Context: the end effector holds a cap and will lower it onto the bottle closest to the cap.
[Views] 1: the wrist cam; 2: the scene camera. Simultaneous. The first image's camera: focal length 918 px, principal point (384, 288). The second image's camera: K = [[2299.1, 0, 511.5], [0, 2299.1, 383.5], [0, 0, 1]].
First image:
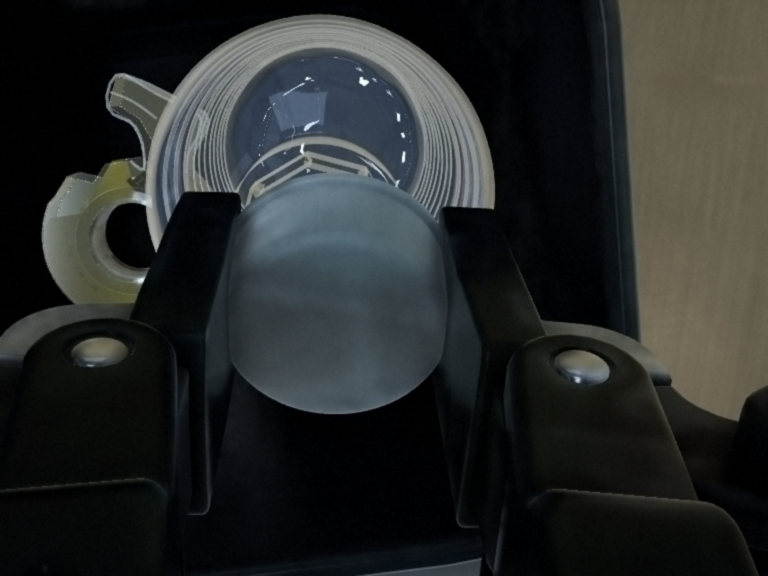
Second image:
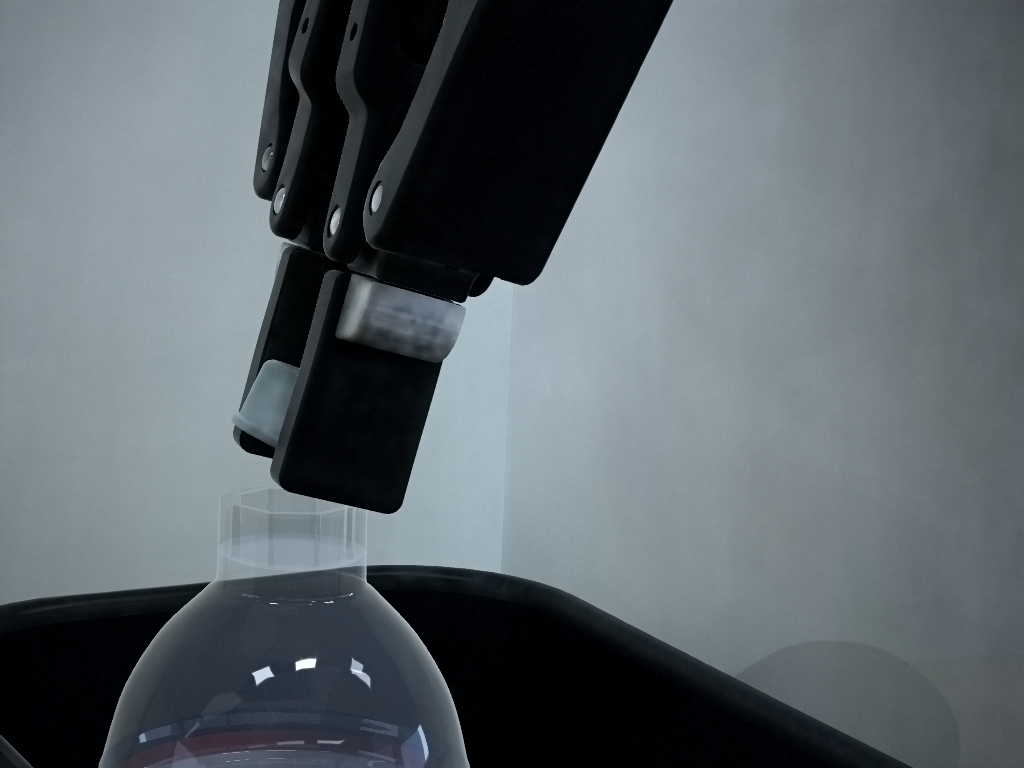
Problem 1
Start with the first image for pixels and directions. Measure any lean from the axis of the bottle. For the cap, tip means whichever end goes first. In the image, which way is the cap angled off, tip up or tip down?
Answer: Tip up
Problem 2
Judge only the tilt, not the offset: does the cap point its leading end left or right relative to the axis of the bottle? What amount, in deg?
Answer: Right, 1°
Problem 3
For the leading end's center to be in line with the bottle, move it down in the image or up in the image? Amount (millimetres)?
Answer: Up, 3.1 mm
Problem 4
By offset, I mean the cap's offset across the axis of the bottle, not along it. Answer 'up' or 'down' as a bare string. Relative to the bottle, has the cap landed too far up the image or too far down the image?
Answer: down
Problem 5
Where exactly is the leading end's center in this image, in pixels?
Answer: (336, 273)
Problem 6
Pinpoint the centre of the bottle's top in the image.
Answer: (318, 239)
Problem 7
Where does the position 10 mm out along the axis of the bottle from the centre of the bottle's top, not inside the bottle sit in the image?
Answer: (317, 253)
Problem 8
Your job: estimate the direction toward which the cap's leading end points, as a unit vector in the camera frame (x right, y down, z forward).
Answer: [-0.03, -0.59, 0.81]
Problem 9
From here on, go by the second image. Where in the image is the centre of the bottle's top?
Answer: (293, 500)
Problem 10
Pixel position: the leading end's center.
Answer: (308, 455)
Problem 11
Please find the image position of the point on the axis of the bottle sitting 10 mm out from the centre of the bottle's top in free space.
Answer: (295, 442)
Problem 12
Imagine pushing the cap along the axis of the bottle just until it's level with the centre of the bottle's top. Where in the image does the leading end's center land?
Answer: (307, 496)
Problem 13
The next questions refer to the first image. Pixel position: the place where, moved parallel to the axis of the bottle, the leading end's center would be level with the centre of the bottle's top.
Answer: (336, 262)
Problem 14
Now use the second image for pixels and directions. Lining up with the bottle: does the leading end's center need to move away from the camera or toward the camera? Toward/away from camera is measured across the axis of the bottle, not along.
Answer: Toward
